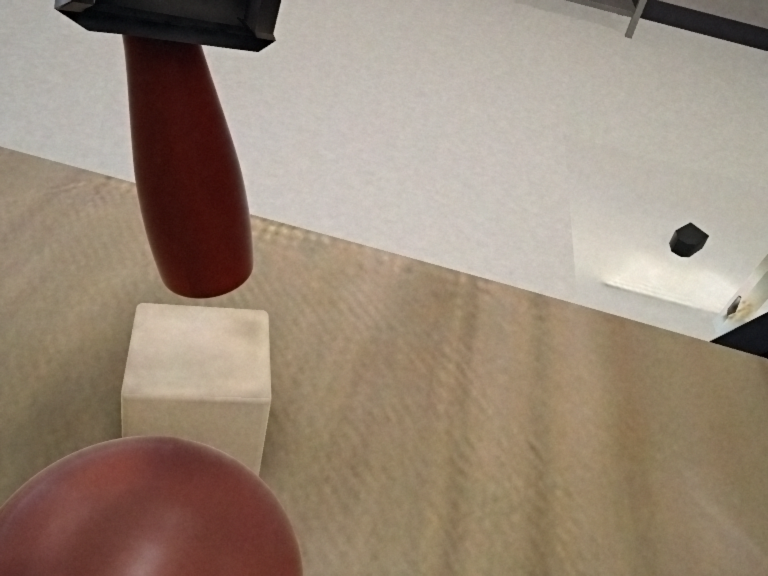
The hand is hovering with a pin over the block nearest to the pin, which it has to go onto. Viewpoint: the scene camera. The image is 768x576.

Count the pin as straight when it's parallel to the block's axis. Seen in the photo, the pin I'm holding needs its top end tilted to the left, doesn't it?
No
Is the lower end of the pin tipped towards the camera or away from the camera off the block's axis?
Away
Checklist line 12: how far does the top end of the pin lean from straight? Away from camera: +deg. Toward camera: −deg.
-2°
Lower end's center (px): (208, 270)
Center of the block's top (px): (201, 346)
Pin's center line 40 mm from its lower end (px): (169, 77)
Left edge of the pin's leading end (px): (161, 274)
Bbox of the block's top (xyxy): [120, 299, 272, 397]
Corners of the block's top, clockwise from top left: (136, 299), (269, 307), (272, 397), (120, 392)
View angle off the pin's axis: 52°
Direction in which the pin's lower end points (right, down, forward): [0.00, 0.76, 0.65]
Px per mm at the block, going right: 4.8
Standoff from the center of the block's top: 20.4 mm
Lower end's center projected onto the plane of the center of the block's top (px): (202, 347)
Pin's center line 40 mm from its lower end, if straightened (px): (222, 76)
